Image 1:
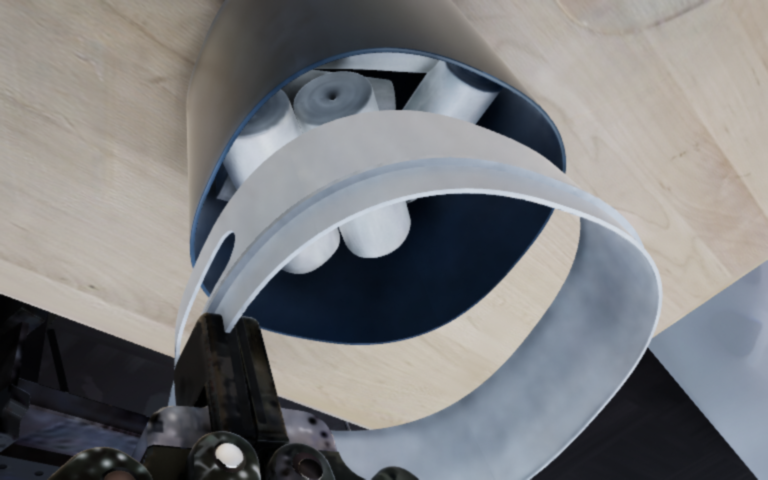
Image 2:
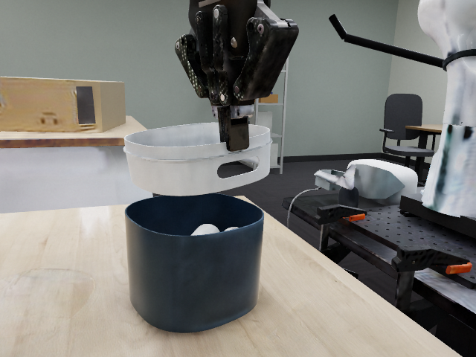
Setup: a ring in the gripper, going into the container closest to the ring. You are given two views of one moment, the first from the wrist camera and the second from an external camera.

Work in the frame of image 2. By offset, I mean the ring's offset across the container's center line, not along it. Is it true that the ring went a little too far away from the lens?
No
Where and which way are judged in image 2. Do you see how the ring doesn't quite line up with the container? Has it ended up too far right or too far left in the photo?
It's ended up too far right.
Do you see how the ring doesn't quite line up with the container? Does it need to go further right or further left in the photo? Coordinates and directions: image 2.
It needs to go further left.
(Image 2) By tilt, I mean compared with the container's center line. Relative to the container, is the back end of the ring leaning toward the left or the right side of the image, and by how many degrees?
Toward the left side, 5 degrees
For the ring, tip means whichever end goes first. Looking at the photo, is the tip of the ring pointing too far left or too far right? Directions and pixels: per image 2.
It's pointing too far right.
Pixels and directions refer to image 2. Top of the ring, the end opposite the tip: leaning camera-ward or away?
Camera-ward
